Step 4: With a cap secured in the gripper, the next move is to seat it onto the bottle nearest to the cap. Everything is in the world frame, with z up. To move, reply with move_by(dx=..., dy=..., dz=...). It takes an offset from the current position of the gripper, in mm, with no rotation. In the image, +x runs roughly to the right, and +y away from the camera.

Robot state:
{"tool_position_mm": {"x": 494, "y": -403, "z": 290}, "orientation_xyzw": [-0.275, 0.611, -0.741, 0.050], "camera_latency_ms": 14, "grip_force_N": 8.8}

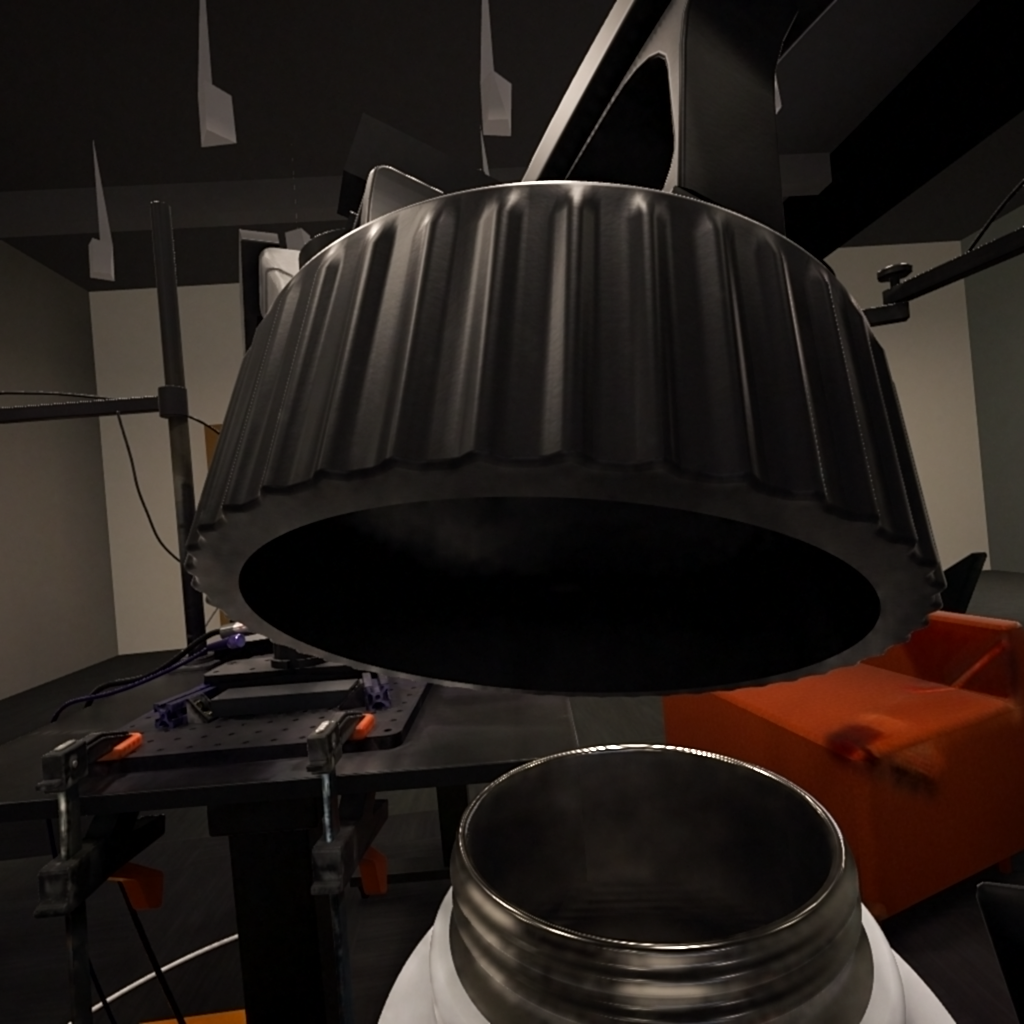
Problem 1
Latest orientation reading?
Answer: [-0.275, 0.611, -0.741, 0.050]
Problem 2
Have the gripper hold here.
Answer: move_by(dx=0, dy=0, dz=0)
